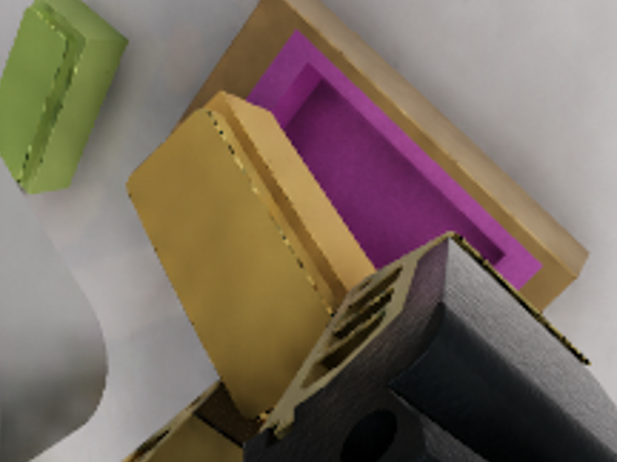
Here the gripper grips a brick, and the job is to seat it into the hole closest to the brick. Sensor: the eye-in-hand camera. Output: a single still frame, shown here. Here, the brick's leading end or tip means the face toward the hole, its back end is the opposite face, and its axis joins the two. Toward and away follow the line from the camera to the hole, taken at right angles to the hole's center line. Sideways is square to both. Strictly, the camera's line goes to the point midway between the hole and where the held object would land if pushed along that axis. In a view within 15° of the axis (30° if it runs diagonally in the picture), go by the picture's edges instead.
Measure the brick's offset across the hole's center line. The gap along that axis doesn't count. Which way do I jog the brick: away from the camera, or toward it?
toward

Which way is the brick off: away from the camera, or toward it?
away

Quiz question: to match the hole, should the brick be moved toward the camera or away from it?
Toward it

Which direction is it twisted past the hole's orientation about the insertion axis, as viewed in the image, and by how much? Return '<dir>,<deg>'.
clockwise,5

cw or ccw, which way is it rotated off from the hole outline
cw

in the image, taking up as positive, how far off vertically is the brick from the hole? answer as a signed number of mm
-6 mm

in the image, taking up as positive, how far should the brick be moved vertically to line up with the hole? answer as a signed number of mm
+6 mm

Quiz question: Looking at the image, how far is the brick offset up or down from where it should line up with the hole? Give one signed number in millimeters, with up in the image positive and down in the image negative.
-6 mm

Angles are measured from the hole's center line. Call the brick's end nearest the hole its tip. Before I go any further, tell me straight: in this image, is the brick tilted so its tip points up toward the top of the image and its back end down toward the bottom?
No
